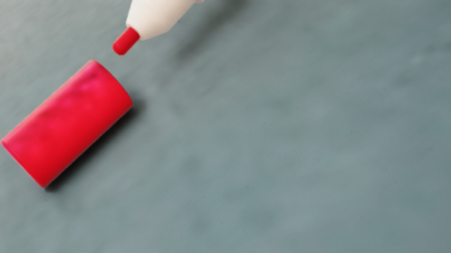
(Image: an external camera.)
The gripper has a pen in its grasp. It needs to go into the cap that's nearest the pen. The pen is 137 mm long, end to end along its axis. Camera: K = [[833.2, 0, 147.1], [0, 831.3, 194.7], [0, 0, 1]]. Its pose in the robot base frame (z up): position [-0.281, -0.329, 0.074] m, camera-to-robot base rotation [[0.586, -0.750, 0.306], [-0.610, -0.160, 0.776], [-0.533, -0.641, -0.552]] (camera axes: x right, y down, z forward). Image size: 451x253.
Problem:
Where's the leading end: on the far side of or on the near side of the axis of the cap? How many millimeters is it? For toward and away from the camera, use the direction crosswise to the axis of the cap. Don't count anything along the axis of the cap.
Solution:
near side, 4 mm

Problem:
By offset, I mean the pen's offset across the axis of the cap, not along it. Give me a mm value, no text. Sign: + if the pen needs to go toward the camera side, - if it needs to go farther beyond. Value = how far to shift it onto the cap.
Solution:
-4

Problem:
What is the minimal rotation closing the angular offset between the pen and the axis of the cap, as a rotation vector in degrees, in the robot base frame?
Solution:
[1, 4, -3]

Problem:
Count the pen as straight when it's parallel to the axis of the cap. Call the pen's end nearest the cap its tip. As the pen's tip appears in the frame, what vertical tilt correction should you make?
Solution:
Tip tilted up

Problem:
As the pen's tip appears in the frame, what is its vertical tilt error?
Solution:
Tip tilted down

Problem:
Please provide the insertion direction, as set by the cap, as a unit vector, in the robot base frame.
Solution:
[-0.97, 0.25, 0.00]

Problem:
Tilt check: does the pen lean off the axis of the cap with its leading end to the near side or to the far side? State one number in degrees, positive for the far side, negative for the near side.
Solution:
-1

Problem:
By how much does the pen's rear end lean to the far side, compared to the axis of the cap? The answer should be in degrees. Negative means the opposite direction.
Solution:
1

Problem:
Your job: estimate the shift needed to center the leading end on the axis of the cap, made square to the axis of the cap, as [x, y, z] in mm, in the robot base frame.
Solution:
[0.4, 1.5, -6.2]

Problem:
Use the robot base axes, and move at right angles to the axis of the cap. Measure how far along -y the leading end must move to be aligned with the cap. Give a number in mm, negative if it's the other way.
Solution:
-1

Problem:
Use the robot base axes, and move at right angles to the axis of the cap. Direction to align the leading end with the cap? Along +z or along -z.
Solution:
-z

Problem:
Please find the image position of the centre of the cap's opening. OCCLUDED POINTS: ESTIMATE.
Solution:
(112, 82)

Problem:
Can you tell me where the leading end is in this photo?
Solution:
(115, 52)

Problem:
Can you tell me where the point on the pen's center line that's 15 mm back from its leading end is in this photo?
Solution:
(156, 8)

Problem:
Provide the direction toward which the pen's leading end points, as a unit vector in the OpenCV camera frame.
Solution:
[-0.66, 0.74, -0.10]

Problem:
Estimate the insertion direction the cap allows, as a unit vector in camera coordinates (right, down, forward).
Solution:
[-0.72, 0.68, -0.10]

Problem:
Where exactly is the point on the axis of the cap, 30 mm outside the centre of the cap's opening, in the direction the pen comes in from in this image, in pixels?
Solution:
(198, 4)

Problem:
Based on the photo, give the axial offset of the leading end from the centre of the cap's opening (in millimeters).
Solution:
5 mm

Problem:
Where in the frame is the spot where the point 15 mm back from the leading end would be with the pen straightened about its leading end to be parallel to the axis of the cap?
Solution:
(159, 12)

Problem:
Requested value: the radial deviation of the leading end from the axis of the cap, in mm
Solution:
6 mm
